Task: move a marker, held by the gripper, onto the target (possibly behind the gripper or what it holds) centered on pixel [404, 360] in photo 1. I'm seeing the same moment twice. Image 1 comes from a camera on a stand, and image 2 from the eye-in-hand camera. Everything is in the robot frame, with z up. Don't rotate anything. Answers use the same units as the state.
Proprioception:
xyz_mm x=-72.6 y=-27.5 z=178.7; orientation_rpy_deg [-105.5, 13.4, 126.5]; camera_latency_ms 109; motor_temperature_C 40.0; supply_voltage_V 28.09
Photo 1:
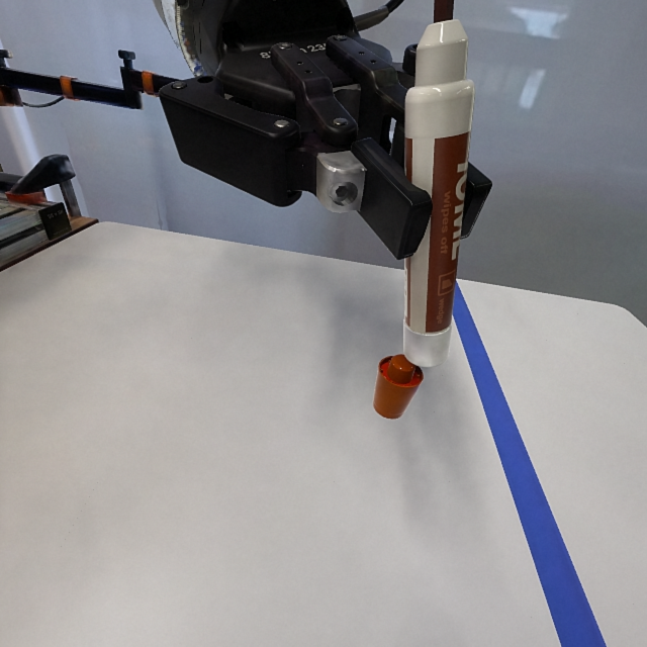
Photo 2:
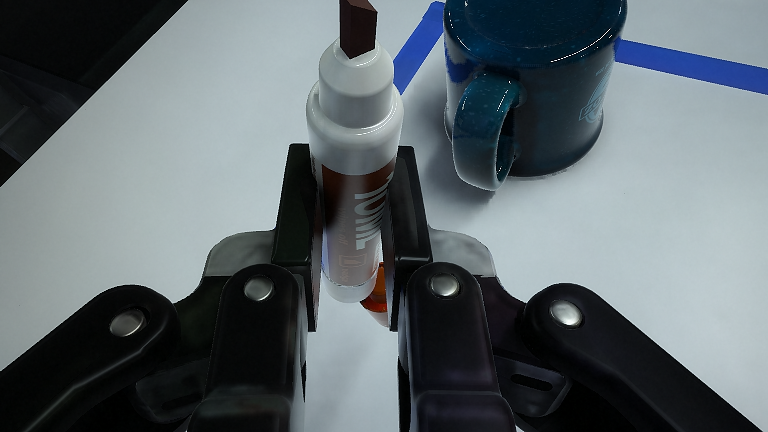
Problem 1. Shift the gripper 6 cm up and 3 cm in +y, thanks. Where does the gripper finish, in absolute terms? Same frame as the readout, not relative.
x=-72.6 y=2.5 z=238.7
